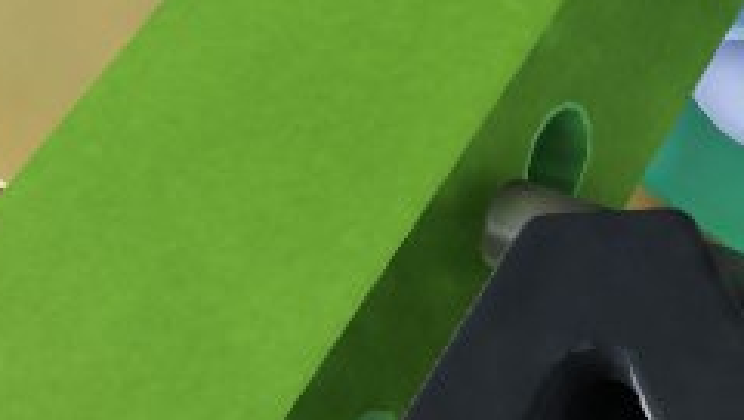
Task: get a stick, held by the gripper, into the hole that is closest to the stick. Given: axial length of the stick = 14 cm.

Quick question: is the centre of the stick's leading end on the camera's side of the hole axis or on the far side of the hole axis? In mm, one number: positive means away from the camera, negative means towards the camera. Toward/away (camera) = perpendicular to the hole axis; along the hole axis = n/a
-9.6

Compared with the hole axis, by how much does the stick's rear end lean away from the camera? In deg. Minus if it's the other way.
6

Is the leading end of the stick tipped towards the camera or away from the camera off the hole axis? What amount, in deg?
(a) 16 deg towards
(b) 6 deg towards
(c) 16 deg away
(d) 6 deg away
b

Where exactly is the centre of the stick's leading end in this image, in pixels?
(499, 219)

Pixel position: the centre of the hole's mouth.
(558, 162)

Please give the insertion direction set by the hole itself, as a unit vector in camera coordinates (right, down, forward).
[-0.84, -0.21, 0.50]

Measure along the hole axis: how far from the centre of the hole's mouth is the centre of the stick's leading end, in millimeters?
1.1 mm

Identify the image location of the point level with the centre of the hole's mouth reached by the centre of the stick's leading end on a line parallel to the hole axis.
(488, 215)

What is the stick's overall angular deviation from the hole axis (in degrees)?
6
